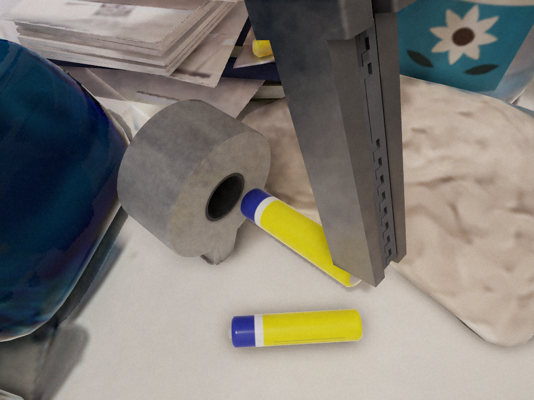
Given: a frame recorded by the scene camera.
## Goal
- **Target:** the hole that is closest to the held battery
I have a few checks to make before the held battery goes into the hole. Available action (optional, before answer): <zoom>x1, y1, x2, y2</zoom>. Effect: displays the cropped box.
<zoom>190, 100, 400, 310</zoom>
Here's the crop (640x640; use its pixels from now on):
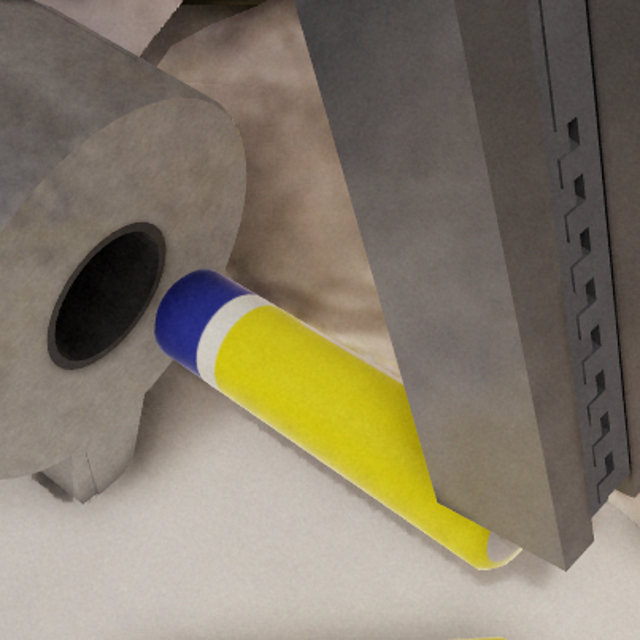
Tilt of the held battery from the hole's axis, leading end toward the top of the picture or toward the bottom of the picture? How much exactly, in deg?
1° down
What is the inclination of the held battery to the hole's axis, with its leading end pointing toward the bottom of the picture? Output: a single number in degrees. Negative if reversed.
1
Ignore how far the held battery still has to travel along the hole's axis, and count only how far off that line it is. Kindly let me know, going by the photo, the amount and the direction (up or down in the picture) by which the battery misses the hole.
Up, 4 mm
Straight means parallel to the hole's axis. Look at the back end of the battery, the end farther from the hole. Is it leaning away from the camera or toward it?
Toward it
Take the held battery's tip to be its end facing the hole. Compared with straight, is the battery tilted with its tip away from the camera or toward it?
It's tilted with its tip away from the camera.
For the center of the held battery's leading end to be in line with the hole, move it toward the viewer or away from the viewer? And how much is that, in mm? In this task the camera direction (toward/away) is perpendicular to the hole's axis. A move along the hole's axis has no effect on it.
2 mm toward
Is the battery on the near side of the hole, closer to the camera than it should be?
No
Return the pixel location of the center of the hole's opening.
x=108, y=297
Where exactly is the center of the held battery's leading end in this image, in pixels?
x=180, y=305
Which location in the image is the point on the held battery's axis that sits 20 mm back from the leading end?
x=312, y=390
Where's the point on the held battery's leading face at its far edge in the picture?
x=203, y=321
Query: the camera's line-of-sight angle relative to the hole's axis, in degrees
62
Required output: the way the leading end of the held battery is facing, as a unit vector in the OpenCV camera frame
[-0.66, -0.40, 0.63]
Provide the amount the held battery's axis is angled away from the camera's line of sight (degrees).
48
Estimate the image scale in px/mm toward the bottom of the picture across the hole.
9.3
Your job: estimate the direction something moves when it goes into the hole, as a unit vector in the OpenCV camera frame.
[-0.77, -0.50, 0.39]
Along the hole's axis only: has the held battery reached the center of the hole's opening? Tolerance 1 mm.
no
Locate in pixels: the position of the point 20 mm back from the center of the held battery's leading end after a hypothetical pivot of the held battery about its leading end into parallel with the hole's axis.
x=331, y=406
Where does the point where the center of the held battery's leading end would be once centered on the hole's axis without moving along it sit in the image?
x=155, y=329
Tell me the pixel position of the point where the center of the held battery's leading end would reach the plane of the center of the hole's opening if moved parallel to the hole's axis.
x=134, y=274
